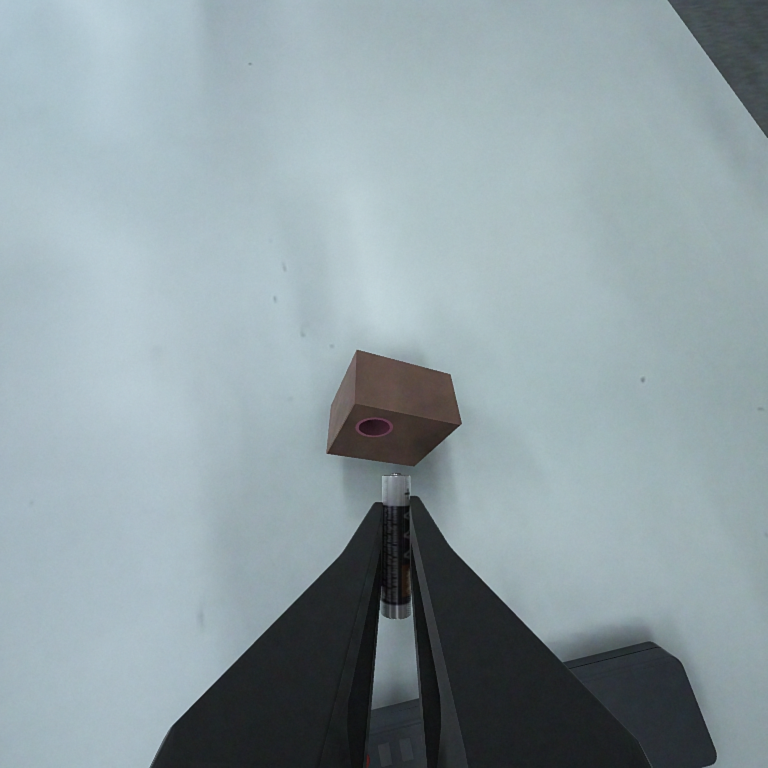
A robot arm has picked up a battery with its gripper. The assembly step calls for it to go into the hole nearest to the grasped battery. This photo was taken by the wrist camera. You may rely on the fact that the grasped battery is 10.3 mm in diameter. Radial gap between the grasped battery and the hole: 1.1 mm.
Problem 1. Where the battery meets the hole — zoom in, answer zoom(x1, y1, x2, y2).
zoom(250, 360, 510, 620)
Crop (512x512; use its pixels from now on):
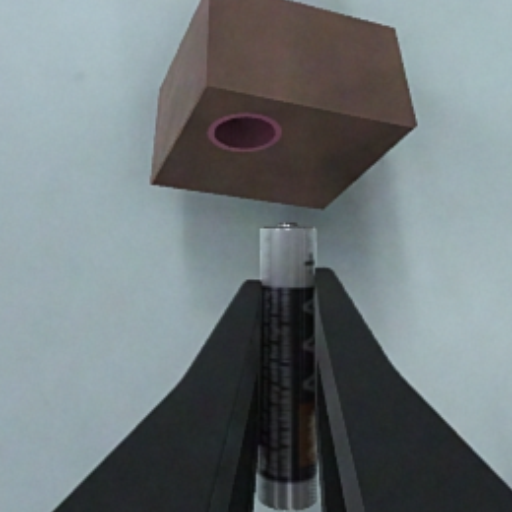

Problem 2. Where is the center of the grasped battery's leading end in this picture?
(288, 223)

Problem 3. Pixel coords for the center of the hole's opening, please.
(244, 133)

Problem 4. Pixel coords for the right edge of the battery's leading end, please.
(315, 223)

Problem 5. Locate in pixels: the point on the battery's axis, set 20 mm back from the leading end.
(287, 340)

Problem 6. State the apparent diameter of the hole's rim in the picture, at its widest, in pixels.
61

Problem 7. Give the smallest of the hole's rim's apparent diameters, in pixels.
32

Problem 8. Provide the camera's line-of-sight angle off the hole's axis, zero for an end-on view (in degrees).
59

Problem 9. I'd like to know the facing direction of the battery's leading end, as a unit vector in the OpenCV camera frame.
[0.01, -0.96, 0.27]

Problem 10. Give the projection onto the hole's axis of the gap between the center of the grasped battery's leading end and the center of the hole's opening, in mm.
18.1

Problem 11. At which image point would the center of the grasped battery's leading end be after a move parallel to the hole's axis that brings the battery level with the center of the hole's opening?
(283, 138)

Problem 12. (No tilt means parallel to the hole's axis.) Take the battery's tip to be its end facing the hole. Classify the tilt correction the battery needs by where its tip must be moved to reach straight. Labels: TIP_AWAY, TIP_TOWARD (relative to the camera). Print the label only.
TIP_AWAY

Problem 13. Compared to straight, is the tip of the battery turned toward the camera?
Yes

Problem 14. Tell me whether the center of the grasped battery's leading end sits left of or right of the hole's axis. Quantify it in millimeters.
7.8 mm right

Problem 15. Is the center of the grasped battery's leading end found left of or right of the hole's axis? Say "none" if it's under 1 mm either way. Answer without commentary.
Right

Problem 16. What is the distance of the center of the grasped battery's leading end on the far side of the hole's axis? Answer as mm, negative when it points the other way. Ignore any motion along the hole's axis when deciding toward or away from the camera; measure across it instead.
2.5

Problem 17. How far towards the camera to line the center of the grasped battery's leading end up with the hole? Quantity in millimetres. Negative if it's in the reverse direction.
2.5
